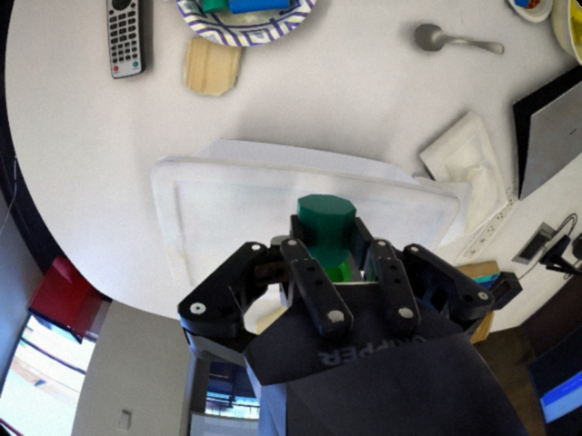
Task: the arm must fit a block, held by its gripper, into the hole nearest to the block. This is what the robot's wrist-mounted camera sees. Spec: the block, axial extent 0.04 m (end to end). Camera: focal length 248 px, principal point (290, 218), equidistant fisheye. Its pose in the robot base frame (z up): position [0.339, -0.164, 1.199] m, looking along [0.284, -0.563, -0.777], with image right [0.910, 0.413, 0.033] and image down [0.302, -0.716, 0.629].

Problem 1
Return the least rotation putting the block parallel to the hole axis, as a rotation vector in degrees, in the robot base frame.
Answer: [13, 6, 5]

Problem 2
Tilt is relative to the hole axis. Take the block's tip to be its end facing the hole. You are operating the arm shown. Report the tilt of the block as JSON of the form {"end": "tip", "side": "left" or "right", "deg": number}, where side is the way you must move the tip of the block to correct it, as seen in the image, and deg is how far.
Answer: {"end": "tip", "side": "right", "deg": 1.9}

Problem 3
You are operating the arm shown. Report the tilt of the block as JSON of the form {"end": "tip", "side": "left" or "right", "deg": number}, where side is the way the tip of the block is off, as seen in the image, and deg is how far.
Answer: {"end": "tip", "side": "left", "deg": 1.9}

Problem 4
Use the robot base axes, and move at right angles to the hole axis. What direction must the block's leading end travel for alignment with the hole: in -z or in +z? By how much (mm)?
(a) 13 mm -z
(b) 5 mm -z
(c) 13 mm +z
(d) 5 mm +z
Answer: d

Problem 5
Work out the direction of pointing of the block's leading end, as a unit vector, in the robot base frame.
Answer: [0.35, -0.90, 0.25]

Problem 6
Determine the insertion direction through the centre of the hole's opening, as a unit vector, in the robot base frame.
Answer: [0.44, -0.90, 0.00]

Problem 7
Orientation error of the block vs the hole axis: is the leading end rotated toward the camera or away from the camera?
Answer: toward

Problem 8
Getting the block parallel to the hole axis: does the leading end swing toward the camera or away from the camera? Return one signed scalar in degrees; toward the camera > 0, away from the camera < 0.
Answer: -15.2

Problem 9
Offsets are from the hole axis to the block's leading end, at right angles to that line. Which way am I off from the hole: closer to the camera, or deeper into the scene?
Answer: Deeper into the scene.

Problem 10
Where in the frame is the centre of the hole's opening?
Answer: (319, 269)

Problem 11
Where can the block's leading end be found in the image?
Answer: (321, 253)

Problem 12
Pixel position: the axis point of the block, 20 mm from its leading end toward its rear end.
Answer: (323, 229)

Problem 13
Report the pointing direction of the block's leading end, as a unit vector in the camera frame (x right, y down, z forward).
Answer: [-0.05, 0.91, 0.41]

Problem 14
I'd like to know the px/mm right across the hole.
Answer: 1.3

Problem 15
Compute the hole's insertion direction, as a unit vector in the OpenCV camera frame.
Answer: [0.03, 0.78, 0.63]

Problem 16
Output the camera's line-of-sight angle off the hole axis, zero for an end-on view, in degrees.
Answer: 39.3

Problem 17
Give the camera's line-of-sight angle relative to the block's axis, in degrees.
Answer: 58.0

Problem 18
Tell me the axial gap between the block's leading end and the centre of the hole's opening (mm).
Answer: 12

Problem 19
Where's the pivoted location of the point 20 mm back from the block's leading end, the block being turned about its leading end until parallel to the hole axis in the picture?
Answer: (322, 233)

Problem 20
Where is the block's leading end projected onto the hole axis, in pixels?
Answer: (320, 258)

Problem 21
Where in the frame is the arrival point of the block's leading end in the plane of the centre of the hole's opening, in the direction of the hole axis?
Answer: (320, 264)
